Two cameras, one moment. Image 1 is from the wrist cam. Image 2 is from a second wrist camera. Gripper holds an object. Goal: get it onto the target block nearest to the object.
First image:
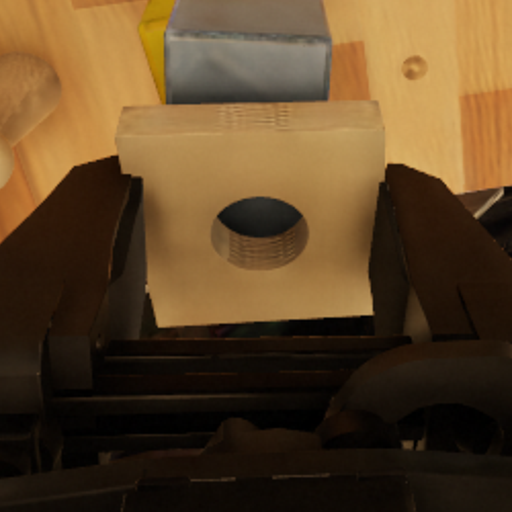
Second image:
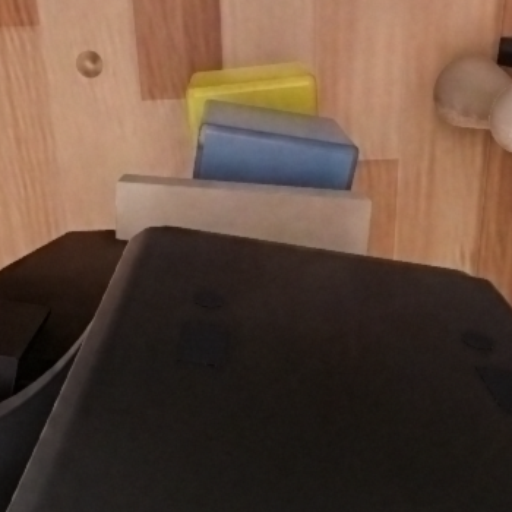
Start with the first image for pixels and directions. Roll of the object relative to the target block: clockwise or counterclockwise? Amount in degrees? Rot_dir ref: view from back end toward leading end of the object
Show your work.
Across its leading end, its midline runs from (143, 209) to (378, 193)
Matched to the target block, that would run from (142, 199) to (377, 203)
So it's rolled about 6° counterclockwise
So: counterclockwise, 6 deg

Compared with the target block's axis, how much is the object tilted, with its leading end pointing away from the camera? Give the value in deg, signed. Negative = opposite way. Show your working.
If it were straight, the object would be seen about 32° from end-on
It's seen about 39° from end-on
Its back end leans 39 - 32 = 7° away from the camera, so its leading end points towards the camera
So: -7

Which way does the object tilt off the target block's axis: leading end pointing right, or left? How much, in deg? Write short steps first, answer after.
Leading end at (262, 201)
10 mm back along its center line: (262, 237)
If it were straight, that would be at (262, 232)
The difference has a component of 0.2 px right
At about 5.84 px/mm, that's 0.2 / 5.84 = 0.0 mm
Its back end leans asin(0.0 / 10) = 0° that way
So: 0 deg

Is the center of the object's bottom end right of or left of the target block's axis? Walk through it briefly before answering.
Leading end at (262, 201), target block at (245, 185)
Gap along the axis ≈ 5.4 mm
Pushed straight on, it lands at (262, 186)
Its miss has a component of 16.4 px right
Scale that way ≈ 5.34 px/mm
Offset = 16.4 / 5.34 = 3.1 mm
So: right
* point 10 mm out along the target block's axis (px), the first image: (244, 214)
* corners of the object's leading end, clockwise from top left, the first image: (122, 106), (378, 91), (377, 279), (161, 296)
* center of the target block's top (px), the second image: (253, 288)
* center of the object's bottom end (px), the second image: (238, 298)
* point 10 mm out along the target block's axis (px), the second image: (255, 311)
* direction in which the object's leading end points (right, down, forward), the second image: [-0.03, -0.26, 0.96]
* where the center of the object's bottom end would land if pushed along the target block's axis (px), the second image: (237, 286)
